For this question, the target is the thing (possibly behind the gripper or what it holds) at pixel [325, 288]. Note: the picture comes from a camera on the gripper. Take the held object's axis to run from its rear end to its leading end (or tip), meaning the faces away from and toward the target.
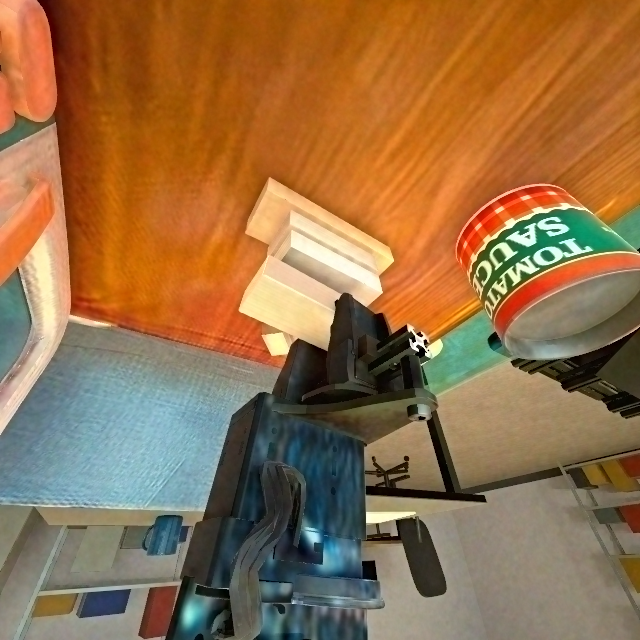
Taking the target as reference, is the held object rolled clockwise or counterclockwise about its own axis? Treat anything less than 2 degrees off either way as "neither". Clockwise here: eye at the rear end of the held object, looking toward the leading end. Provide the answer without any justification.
neither
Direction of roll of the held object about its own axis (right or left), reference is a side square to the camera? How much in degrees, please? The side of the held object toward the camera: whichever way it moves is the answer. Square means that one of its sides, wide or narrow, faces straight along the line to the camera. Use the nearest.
26 degrees right
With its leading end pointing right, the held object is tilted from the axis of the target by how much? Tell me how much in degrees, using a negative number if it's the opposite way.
6
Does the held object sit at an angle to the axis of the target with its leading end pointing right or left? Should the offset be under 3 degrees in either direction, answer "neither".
Right
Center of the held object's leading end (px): (308,300)
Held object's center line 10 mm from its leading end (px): (306,314)
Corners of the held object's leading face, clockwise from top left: (269,253), (370,309), (337,335), (244,291)
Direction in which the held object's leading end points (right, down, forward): [0.07, -0.75, 0.66]
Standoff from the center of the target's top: 9.8 mm
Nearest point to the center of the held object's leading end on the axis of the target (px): (326,301)
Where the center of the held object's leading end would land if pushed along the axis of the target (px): (307,287)
